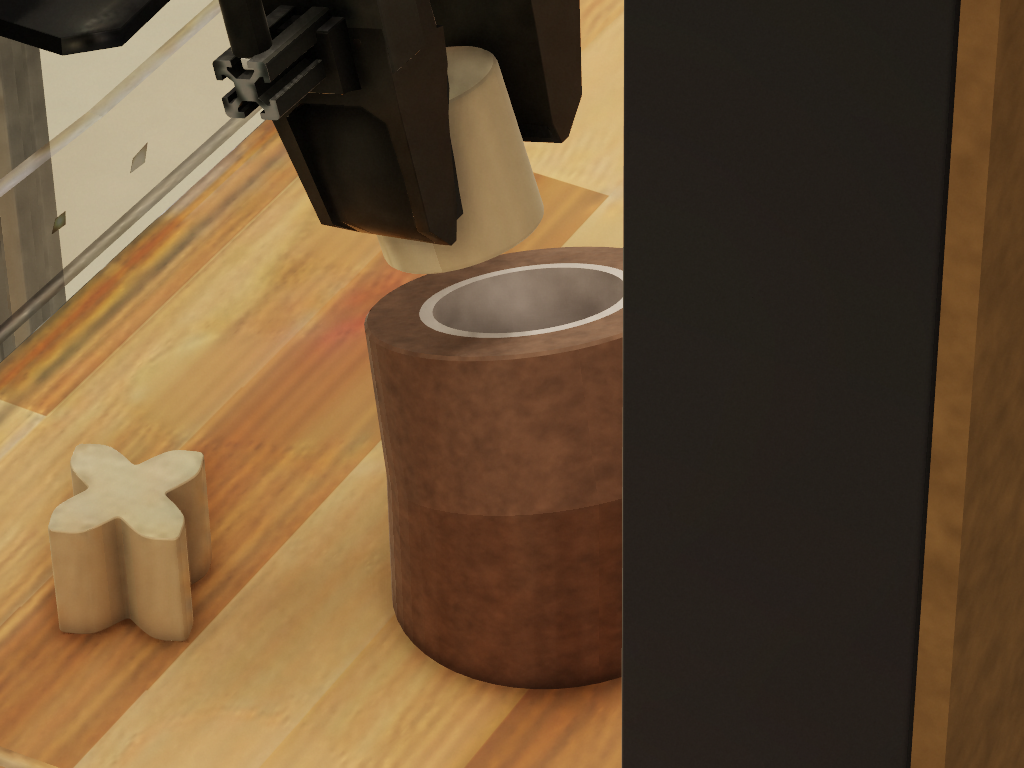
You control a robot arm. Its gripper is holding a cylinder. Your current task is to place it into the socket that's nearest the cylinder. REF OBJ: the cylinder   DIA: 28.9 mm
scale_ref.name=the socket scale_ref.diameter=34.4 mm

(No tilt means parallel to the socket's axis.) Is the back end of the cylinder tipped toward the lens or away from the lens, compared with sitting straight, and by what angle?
Toward the lens, 6°
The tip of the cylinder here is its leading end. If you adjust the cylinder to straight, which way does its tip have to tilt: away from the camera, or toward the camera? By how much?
Toward the camera, 6 degrees
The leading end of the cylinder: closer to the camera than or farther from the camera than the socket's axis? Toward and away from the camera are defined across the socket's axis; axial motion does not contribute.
closer
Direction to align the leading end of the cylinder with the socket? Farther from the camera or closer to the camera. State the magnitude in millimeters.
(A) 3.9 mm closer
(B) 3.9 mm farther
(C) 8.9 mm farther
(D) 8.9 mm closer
C
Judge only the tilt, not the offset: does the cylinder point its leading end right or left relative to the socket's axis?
right
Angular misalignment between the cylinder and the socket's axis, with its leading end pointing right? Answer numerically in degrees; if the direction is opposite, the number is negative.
9
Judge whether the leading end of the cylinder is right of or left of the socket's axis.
left
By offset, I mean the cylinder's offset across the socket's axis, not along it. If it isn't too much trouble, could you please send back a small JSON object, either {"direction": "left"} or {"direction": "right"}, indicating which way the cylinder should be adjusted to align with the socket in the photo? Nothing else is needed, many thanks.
{"direction": "right"}
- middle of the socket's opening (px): (529, 299)
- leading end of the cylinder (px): (465, 235)
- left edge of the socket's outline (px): (432, 312)
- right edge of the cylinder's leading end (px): (545, 211)
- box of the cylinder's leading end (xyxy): [385, 196, 545, 276]
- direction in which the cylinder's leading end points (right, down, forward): [0.28, 0.86, 0.42]
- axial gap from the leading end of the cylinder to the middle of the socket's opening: 16.0 mm
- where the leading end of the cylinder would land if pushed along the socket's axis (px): (477, 322)
